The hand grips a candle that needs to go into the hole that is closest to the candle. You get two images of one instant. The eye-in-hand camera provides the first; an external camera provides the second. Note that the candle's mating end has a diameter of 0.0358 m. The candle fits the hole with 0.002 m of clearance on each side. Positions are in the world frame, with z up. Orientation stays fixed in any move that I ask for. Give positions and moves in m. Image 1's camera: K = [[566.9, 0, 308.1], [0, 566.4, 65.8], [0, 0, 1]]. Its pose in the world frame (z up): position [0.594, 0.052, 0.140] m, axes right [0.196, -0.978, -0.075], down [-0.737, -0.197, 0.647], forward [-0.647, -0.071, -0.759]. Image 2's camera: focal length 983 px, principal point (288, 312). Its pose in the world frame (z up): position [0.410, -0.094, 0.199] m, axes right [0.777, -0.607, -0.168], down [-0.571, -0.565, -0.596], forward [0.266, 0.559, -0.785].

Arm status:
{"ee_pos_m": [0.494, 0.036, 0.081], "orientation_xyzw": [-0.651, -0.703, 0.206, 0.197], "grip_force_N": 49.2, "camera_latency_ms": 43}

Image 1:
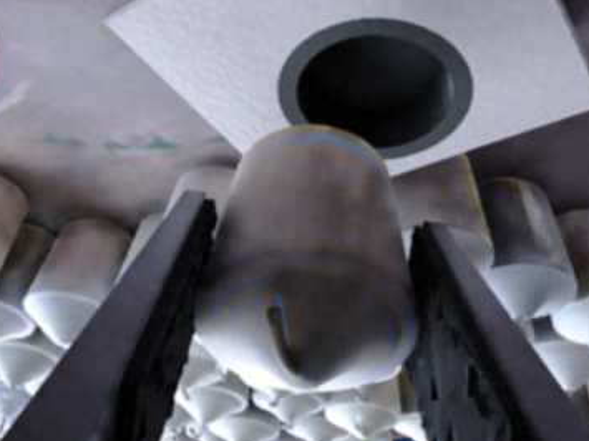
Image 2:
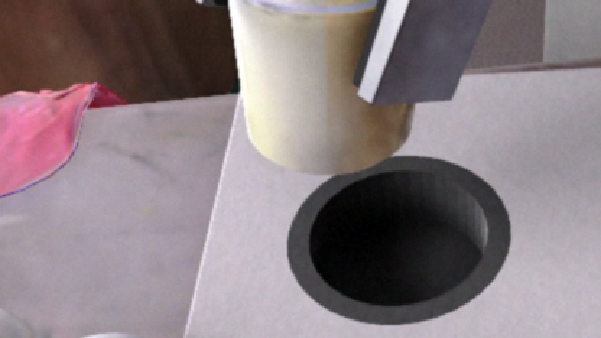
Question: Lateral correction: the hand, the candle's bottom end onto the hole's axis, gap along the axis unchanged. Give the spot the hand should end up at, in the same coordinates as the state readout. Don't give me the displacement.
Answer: [0.498, 0.023, 0.081]

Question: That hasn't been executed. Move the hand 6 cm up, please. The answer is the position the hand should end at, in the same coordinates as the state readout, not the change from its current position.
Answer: [0.494, 0.036, 0.141]
